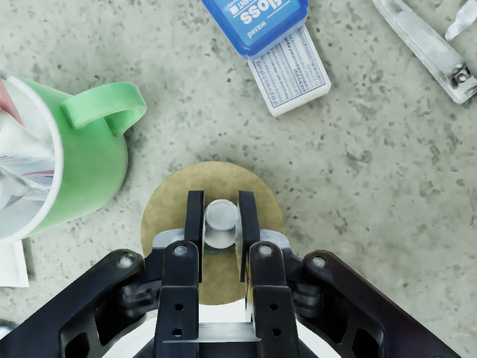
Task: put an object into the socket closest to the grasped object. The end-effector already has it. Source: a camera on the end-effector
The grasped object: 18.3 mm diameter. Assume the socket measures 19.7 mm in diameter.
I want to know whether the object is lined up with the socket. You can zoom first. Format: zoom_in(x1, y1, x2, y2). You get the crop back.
zoom_in(170, 180, 280, 290)
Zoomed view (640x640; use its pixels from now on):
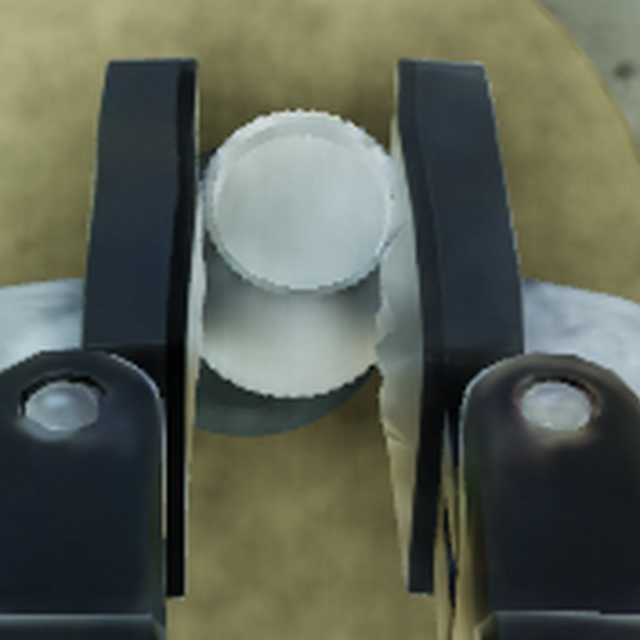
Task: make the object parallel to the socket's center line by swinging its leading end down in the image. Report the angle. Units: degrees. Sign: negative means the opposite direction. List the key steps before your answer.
Leading end at [290, 291]
10 mm back along its center line: [295, 248]
If it were straight, that would be at [289, 275]
The difference has a component of 27.8 px up in the image
At about 12.93 px/mm, that's 27.8 / 12.93 = 2.2 mm
Its rear end leans asin(2.2 / 10) = 13° that way, so its leading end points down in the image
So: -13
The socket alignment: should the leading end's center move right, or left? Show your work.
Leading end at [290, 291], socket at [251, 289]
Gap along the axis ≈ 3.2 mm
Pushed straight in, it lands at [291, 296]
Its miss has a component of 40.1 px right
Scale that way ≈ 12.18 px/mm
Offset = 40.1 / 12.18 = 3.3 mm
So: Left
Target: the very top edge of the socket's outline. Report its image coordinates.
[252, 171]
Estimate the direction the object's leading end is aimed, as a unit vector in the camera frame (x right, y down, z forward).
[-0.08, 0.45, 0.89]
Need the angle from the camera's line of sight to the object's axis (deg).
20
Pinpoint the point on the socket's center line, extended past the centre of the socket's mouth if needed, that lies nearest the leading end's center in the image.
[250, 284]
